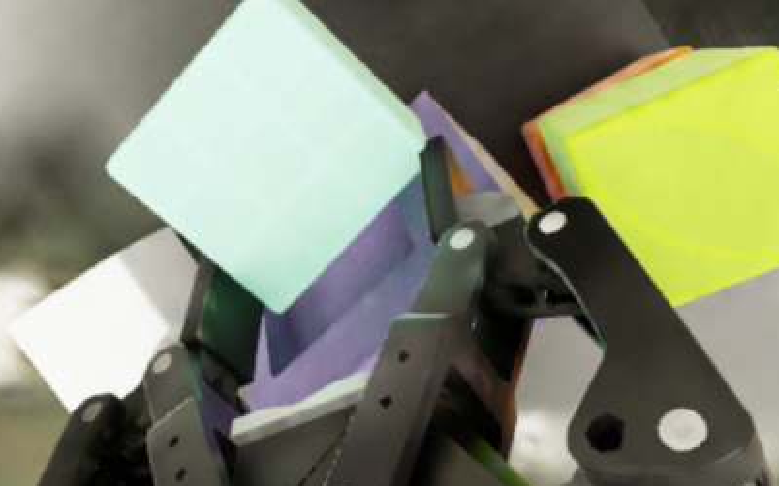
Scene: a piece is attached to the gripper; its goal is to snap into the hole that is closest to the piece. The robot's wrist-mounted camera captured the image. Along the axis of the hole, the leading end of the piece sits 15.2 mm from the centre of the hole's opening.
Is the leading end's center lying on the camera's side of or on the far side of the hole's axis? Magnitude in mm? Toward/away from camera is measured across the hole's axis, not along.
Camera's side, 22.3 mm
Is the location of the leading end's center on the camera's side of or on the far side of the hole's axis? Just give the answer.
Camera's side
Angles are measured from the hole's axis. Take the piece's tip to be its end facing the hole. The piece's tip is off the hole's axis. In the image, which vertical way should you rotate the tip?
Up
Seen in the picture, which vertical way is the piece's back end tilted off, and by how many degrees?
Up, 3°
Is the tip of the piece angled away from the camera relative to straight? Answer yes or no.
no
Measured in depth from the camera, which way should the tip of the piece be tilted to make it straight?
Away from the camera
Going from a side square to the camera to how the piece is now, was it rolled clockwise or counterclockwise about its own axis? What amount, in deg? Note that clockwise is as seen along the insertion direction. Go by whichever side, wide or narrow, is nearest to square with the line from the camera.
Clockwise, 12°
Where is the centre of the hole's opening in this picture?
(327, 263)
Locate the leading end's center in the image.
(358, 210)
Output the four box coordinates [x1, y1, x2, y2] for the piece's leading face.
[280, 123, 437, 318]
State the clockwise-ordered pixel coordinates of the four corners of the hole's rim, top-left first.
(258, 275), (375, 162), (417, 248), (271, 381)
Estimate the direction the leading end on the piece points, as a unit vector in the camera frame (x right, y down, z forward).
[0.73, 0.65, 0.20]
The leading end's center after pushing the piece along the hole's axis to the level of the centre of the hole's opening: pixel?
(392, 238)
